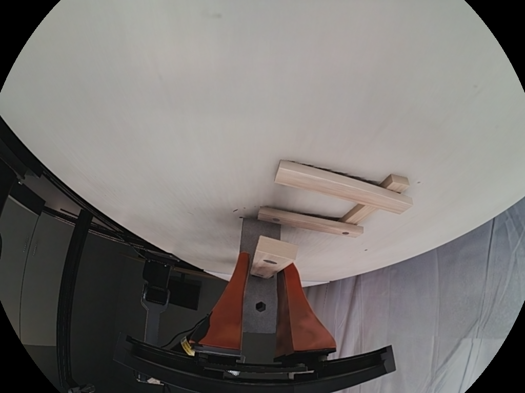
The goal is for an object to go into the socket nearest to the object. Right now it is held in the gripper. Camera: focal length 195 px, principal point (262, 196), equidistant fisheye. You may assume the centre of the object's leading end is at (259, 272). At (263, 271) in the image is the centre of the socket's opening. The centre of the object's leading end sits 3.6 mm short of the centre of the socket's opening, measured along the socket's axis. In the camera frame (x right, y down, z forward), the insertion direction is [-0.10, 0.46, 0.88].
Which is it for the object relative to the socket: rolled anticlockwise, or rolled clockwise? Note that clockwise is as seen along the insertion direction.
clockwise

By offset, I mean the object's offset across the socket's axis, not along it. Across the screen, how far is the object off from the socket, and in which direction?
3.7 mm to the left

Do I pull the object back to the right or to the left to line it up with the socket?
right

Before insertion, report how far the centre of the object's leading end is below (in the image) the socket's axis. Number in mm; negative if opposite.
1.3

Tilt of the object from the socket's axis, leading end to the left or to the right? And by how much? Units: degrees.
1 degree right

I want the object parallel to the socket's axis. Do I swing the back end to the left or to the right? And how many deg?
1 degree right

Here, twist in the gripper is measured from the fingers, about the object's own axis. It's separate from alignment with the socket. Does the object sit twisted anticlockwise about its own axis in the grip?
no

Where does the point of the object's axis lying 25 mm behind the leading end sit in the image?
(261, 270)

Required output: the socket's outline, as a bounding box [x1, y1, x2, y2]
[251, 265, 274, 278]

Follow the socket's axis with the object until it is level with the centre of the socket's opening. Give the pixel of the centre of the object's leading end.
(259, 273)

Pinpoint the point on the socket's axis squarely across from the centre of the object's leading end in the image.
(263, 271)
